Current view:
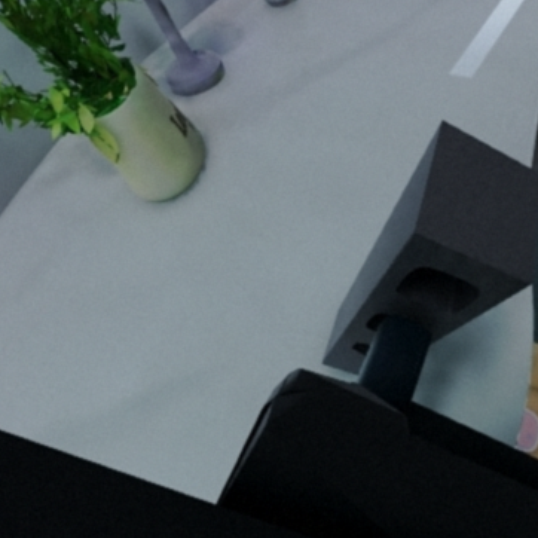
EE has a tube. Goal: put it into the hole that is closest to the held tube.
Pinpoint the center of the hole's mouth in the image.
[395, 328]
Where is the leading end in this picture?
[406, 330]
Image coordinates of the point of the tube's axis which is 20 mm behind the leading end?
[390, 372]
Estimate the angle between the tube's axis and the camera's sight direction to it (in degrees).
63°
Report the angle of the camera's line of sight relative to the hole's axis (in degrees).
67°
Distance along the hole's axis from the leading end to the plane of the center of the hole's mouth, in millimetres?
3.2 mm
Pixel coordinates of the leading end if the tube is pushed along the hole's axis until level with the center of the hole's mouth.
[407, 323]
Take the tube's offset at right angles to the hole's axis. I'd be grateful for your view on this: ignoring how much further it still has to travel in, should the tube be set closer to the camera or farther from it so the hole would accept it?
farther
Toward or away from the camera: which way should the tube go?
Away from the camera
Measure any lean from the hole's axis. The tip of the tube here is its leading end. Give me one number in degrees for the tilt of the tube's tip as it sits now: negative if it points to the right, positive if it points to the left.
-7°
